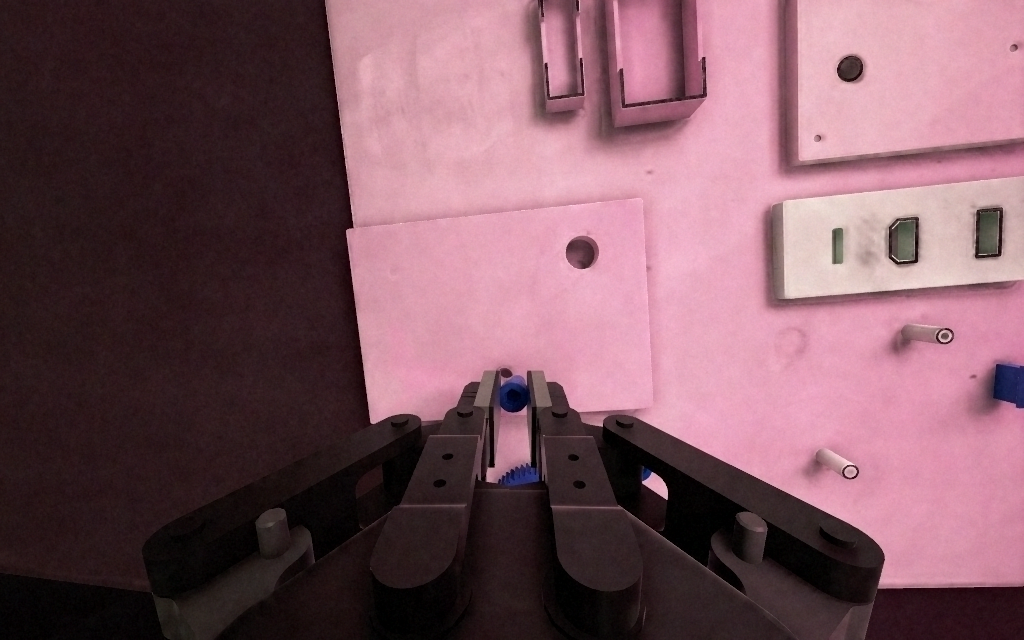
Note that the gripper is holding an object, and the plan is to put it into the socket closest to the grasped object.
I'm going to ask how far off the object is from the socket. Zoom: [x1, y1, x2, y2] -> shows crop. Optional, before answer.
[460, 340, 560, 440]
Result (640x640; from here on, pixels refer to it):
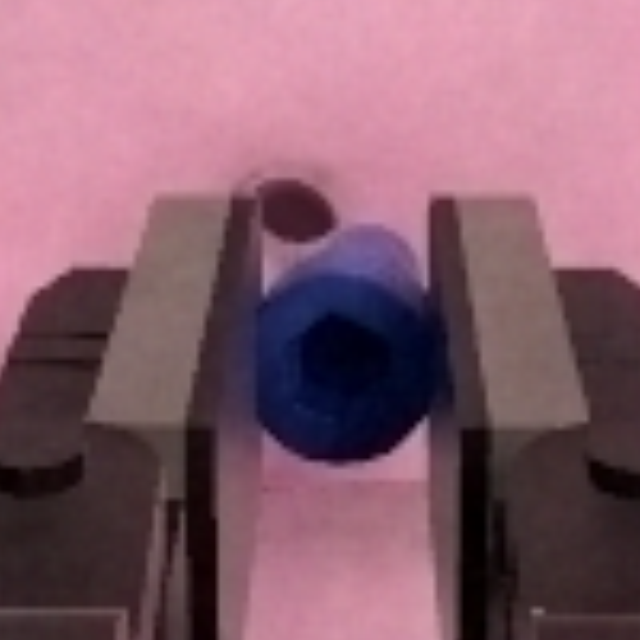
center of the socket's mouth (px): [284, 232]
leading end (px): [369, 275]
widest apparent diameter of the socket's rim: 104 px
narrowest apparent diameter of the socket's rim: 101 px
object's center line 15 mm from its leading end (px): [352, 324]
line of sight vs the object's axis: 13°
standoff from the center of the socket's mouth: 14.9 mm
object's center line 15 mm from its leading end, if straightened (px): [354, 335]
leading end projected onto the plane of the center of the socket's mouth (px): [380, 225]
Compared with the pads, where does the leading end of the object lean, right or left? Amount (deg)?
4° right
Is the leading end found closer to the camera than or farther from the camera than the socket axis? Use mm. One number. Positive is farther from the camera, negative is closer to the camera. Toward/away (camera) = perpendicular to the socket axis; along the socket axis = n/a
-3.0
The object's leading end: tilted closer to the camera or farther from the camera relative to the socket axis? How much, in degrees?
3° farther
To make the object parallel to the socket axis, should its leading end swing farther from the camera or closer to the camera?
closer
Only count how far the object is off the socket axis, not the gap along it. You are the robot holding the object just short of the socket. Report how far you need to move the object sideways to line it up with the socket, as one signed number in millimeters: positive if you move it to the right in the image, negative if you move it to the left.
-7.2 mm
